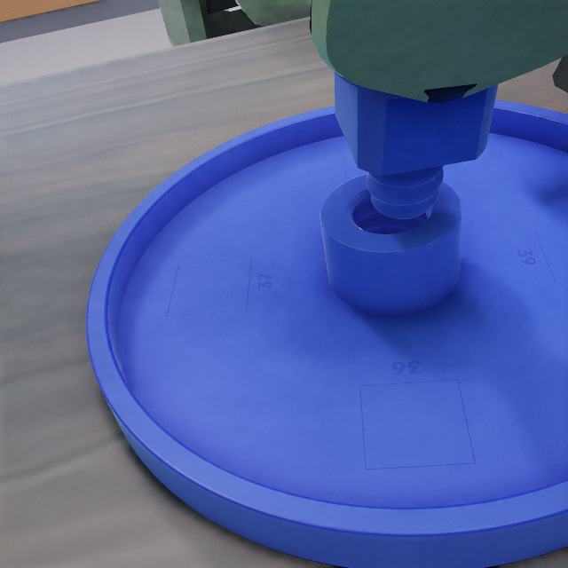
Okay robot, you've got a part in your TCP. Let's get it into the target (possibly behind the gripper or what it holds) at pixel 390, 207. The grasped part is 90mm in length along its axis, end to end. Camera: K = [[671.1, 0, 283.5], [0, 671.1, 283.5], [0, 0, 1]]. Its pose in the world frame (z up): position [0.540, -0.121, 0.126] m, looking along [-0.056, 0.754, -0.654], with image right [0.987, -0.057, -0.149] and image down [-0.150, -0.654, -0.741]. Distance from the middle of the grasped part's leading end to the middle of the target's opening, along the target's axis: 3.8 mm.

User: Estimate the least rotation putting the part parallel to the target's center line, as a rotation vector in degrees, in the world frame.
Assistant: [-6, -4, 0]
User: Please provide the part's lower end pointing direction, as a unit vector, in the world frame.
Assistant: [-0.07, 0.11, -0.99]
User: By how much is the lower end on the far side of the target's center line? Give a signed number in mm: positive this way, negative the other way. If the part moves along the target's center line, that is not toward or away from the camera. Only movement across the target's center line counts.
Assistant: -3
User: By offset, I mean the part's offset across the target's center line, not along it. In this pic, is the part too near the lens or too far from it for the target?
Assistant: Too near
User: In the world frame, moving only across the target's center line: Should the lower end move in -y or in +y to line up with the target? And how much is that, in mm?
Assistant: 3 mm +y
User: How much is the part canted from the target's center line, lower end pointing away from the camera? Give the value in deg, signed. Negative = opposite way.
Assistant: 6
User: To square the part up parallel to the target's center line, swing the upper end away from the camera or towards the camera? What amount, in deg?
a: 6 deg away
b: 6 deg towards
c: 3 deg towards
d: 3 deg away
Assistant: a
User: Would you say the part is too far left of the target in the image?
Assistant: No
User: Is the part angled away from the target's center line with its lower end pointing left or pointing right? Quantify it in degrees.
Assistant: 5 deg left
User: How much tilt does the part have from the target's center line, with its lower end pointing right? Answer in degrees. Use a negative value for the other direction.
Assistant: -5
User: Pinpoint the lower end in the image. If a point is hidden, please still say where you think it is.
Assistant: [401, 202]
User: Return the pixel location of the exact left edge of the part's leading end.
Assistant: [371, 202]
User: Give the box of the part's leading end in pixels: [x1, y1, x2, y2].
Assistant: [371, 184, 430, 222]
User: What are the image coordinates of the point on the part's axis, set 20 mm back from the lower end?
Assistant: [405, 148]
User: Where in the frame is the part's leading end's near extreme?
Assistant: [401, 222]
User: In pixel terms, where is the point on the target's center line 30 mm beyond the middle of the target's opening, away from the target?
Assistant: [385, 120]
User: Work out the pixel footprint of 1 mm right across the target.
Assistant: 3.3
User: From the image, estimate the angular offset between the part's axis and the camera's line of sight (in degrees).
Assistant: 49
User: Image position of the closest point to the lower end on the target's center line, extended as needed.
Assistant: [390, 197]
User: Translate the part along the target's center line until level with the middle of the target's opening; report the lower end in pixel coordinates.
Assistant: [401, 212]
